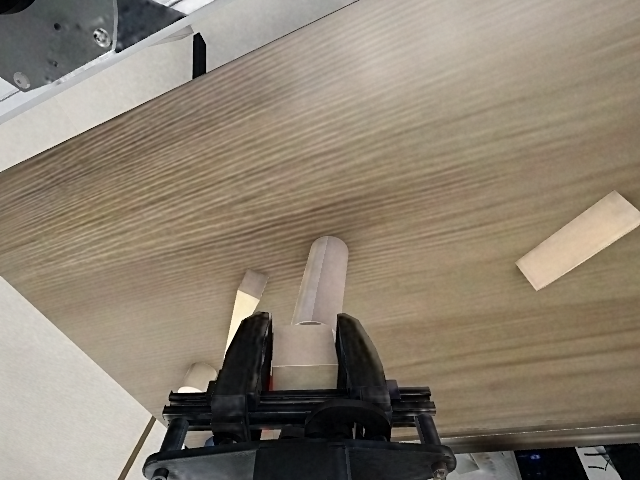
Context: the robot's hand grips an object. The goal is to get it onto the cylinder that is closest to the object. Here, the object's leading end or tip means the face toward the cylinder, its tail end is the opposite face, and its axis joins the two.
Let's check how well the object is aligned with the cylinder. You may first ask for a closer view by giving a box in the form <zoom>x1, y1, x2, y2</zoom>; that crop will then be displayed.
<zoom>260, 320, 400, 460</zoom>
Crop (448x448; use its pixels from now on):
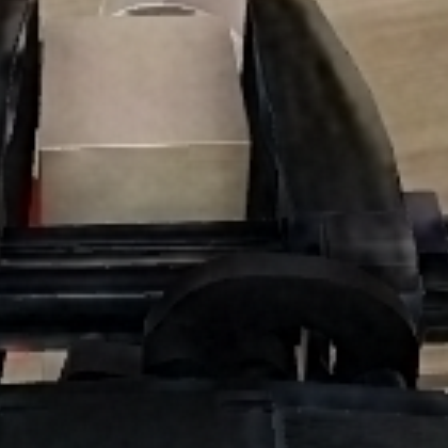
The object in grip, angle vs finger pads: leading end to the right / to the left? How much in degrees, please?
left, 3°
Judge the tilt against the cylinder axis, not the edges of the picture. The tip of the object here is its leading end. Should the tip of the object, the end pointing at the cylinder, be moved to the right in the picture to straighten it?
Yes
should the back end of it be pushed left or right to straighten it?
left
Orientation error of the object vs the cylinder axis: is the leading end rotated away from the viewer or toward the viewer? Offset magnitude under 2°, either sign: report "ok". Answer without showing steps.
away
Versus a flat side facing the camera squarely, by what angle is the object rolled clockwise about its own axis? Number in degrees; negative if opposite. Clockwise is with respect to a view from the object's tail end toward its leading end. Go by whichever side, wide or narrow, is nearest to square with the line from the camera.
4
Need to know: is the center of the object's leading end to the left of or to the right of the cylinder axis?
left
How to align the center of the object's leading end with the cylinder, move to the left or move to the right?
right
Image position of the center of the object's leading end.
[131, 170]
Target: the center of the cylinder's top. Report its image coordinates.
[170, 64]
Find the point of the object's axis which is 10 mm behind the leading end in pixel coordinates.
[134, 216]
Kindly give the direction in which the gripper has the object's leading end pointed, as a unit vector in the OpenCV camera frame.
[-0.09, -0.39, 0.92]
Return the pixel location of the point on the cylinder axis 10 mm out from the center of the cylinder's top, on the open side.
[161, 108]
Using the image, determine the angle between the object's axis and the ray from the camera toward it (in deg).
43°
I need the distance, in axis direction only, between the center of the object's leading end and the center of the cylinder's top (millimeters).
23.3 mm
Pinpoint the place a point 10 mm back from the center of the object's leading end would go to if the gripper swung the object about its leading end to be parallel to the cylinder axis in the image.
[120, 224]
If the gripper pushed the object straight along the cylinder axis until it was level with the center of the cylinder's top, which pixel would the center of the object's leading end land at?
[154, 62]
